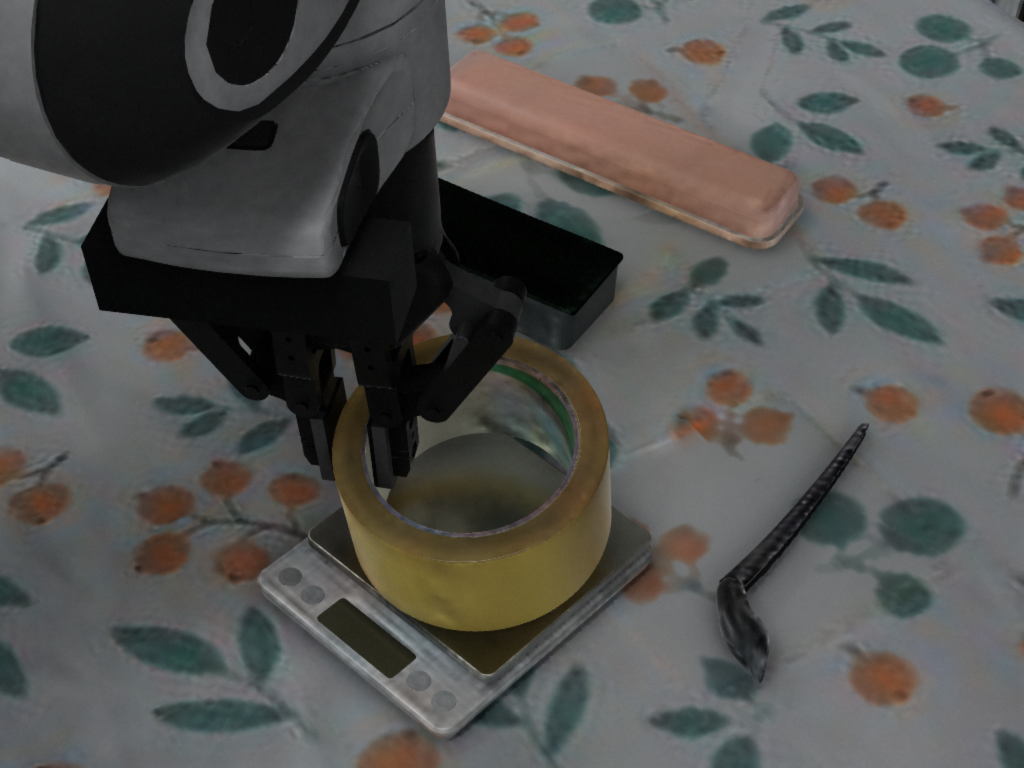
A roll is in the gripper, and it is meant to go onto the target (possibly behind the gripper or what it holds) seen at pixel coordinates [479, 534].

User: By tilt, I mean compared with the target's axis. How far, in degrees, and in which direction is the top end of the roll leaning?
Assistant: 6° to the left
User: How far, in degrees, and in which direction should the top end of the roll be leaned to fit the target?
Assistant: 6° to the right
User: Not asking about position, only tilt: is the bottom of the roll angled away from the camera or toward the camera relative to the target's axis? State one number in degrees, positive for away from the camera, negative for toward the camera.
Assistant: +11
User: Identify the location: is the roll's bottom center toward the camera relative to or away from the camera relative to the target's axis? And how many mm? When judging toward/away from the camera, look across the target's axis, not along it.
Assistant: 0 mm
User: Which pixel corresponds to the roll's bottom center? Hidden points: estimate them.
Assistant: [481, 515]
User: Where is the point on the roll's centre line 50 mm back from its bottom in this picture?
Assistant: [470, 445]
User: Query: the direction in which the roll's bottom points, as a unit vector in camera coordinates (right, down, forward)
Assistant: [0.06, 0.58, 0.81]
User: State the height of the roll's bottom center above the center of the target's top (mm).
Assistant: 11 mm
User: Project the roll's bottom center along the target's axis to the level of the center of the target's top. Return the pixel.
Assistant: [480, 533]
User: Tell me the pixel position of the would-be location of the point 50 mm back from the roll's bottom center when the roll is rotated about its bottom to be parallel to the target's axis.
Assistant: [484, 426]
